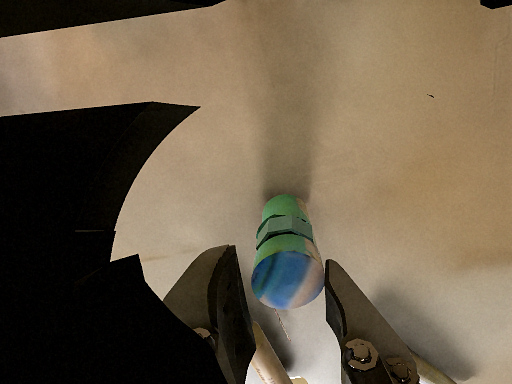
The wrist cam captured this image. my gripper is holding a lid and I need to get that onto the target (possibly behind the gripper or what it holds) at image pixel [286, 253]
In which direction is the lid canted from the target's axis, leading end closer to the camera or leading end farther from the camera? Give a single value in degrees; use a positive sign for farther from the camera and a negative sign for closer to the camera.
6
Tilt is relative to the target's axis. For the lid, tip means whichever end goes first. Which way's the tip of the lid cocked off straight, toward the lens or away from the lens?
Away
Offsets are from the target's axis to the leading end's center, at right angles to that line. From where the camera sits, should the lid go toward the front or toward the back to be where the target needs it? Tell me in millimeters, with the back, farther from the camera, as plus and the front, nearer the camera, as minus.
-4.5 mm
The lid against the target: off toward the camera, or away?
away
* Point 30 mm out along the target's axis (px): (284, 307)
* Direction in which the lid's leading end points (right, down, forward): [0.11, -0.42, 0.90]
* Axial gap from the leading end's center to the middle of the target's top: 1.7 mm
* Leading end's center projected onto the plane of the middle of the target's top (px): (286, 260)
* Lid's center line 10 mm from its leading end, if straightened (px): (286, 279)
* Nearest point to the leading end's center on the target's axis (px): (286, 256)
